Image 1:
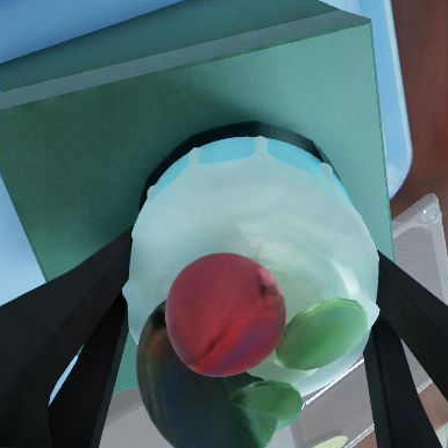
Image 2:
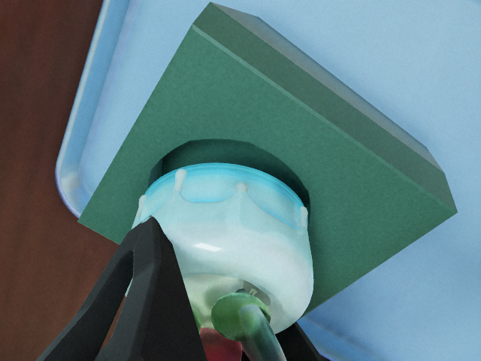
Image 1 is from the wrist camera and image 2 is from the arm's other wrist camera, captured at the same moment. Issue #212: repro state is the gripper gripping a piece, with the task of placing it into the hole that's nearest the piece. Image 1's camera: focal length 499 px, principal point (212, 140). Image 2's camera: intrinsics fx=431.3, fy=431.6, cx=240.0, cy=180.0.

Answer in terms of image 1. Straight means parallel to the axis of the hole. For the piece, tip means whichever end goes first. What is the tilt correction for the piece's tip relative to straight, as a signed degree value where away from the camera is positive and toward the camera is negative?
-4°
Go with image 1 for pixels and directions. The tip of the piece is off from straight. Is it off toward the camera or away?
away
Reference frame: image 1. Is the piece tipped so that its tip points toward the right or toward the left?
Its tip points toward the right.
